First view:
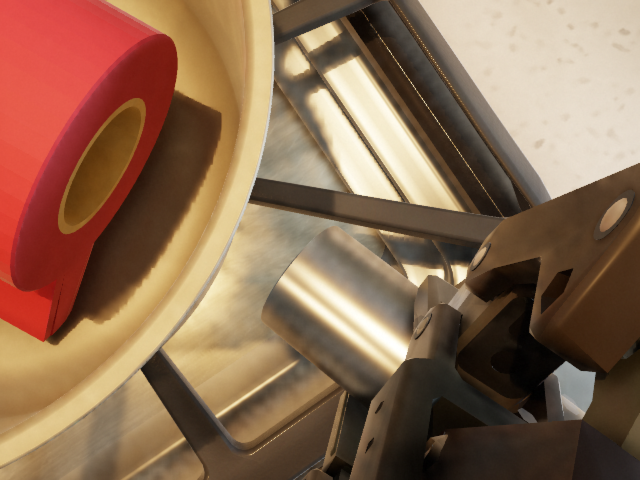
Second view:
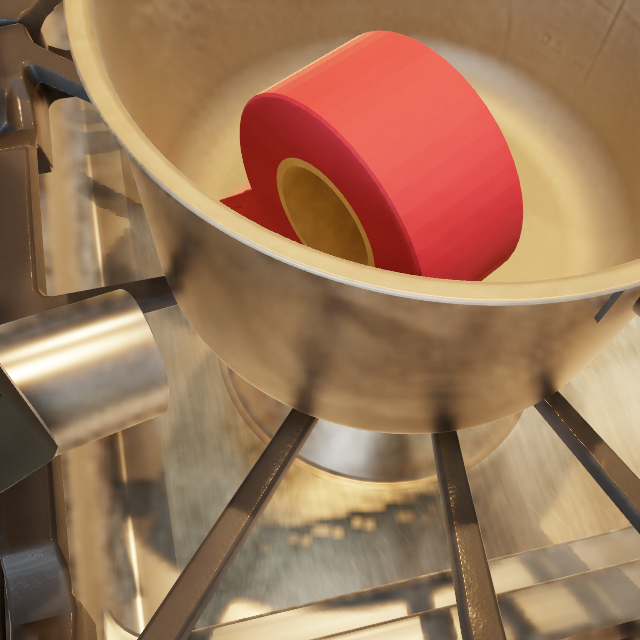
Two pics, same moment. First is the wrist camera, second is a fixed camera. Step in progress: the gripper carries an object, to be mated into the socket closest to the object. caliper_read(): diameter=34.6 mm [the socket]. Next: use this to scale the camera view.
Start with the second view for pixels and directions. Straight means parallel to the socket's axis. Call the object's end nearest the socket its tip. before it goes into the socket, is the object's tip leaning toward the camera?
no
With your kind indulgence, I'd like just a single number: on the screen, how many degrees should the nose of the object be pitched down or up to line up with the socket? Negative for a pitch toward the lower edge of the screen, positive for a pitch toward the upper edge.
+15.0°
